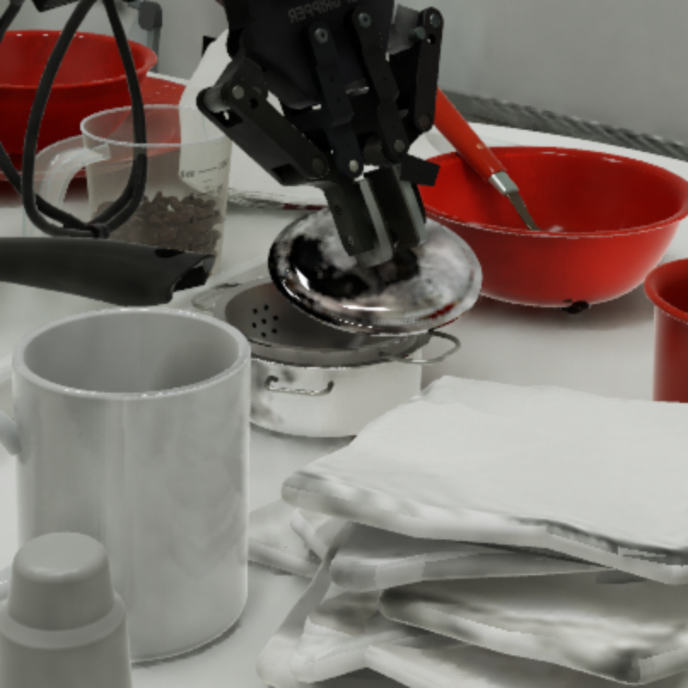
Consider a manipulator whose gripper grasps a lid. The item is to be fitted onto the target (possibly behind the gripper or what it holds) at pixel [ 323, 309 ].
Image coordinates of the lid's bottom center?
(375, 268)
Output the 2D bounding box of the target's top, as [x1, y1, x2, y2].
[212, 271, 432, 351]
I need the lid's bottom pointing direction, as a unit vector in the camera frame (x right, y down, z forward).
[-0.11, 0.86, 0.49]
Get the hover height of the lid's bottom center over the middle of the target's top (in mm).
22.1 mm
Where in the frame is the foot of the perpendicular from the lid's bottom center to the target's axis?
(324, 263)
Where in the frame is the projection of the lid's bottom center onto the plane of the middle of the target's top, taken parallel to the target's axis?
(374, 314)
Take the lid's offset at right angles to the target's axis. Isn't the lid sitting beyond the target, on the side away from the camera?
No
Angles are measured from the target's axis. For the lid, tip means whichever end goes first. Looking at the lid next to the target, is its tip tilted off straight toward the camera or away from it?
Its tip is tilted off away from the camera.
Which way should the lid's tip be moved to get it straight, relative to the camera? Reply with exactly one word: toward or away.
toward
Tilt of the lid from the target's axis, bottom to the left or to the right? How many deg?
Left, 4 deg
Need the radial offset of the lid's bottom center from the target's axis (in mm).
23.9 mm
